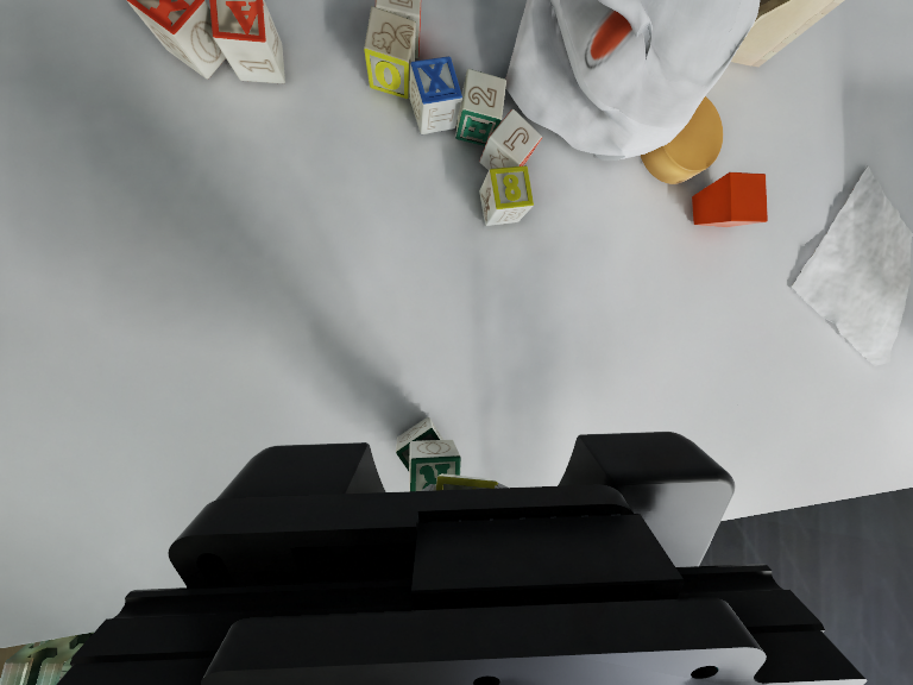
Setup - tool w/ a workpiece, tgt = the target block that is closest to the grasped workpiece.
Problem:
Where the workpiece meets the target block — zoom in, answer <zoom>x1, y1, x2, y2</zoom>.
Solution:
<zoom>390, 430, 540, 580</zoom>
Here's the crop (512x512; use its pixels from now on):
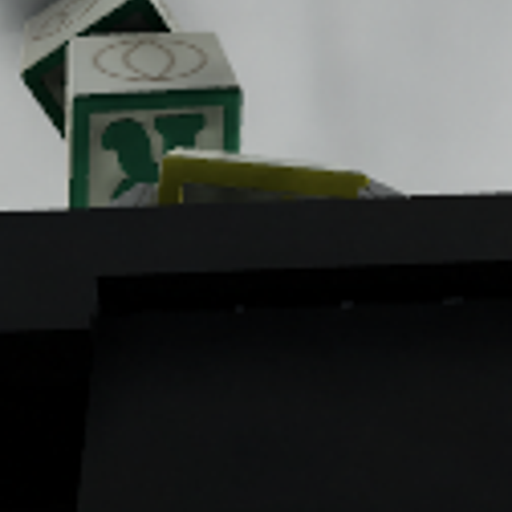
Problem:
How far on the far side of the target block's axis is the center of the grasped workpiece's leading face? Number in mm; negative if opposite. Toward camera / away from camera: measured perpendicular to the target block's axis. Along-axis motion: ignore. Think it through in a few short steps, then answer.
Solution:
Leading end at [252, 256], target block at [156, 177]
Gap along the axis ≈ 11.8 mm
Pushed straight on, it lands at [238, 217]
Its miss has a component of 66.3 px farther from the camera
Scale that way ≈ 5.59 px/mm
Offset = 66.3 / 5.59 = 11.9 mm
So: 11.9
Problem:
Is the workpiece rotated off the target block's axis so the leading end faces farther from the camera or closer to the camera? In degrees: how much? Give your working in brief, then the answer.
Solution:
Leading end at [252, 256]
10 mm back along its center line: [253, 264]
If it were straight, that would be at [265, 293]
The difference has a component of 27.1 px closer to the camera
At about 6.31 px/mm, that's 27.1 / 6.31 = 4.3 mm
Its back end leans asin(4.3 / 10) = 25° that way, so its leading end points farther from the camera
So: farther, 25 degrees
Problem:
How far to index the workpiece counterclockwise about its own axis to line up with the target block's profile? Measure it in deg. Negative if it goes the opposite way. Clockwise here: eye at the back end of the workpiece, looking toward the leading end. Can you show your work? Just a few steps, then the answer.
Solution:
Across its leading end, its midline runs from [161, 247] to [343, 265]
Matched to the target block, that would run from [160, 258] to [343, 254]
So it's rolled about 6° clockwise
So: 6
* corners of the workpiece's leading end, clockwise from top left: [171, 146], [347, 164], [339, 374], [150, 354]
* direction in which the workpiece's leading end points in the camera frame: [0.00, 0.40, 0.92]
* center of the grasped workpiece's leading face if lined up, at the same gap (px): [164, 213]
